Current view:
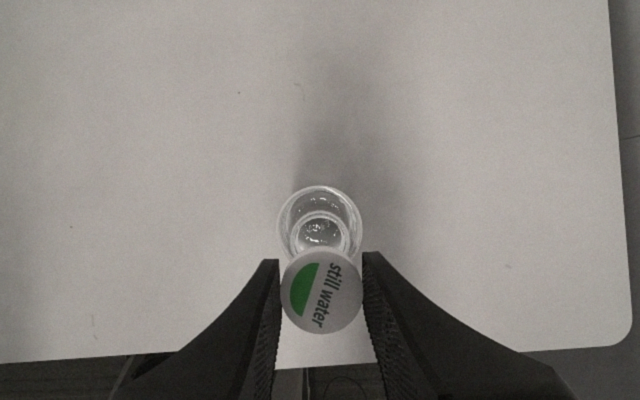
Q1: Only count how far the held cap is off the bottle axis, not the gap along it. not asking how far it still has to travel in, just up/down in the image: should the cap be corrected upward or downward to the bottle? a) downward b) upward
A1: b
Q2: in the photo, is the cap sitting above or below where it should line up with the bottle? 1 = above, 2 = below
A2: 2
